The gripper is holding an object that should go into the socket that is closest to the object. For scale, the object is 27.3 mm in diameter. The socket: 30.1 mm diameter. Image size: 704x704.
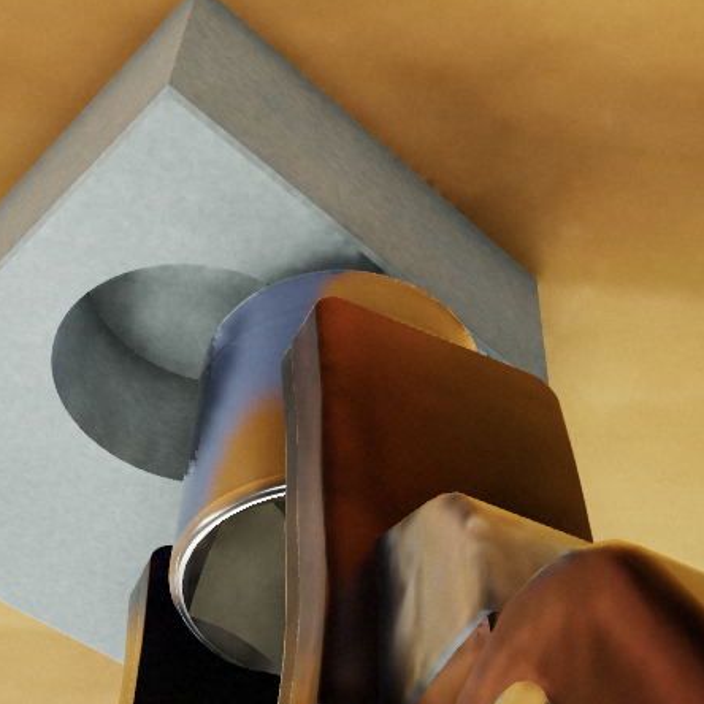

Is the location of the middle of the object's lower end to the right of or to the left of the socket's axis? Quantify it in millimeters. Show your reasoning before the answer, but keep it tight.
Leading end at (343, 373), socket at (201, 384)
Gap along the axis ≈ 2.2 mm
Pushed straight in, it lands at (344, 358)
Its miss has a component of 138.4 px to the right
Scale that way ≈ 10.01 px/mm
Offset = 138.4 / 10.01 = 13.8 mm
Final answer: 13.8 mm right
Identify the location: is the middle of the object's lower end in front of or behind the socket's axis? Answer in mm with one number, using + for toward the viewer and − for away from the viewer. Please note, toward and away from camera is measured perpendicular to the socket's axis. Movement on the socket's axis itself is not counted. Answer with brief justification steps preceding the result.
Leading end at (343, 373), socket at (201, 384)
Gap along the axis ≈ 2.2 mm
Pushed straight in, it lands at (344, 358)
Its miss has a component of 44.5 px toward the viewer
Scale that way ≈ 7.39 px/mm
Offset = 44.5 / 7.39 = 6.0 mm
Final answer: 6.0
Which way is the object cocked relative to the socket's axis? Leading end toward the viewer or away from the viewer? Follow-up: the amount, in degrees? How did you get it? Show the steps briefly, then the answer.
If it were straight, the object would be seen about 42° from end-on
It's seen about 41° from end-on
Its tail end leans 42 - 41 = 1° toward the viewer, so its leading end points away from the viewer
Final answer: 1° away
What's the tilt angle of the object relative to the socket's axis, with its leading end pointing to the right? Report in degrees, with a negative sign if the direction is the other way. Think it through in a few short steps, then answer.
Leading end at (343, 373)
10 mm back along its center line: (341, 444)
If it were straight, that would be at (338, 445)
The difference has a component of 2.7 px to the right
At about 10.88 px/mm, that's 2.7 / 10.88 = 0.2 mm
Its tail end leans asin(0.2 / 10) = 1° that way, so its leading end points to the left
Final answer: -1
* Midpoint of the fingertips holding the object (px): (328, 489)
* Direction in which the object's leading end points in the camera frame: [0.00, -0.68, 0.73]
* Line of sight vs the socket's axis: 43°
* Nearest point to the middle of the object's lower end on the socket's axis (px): (198, 398)
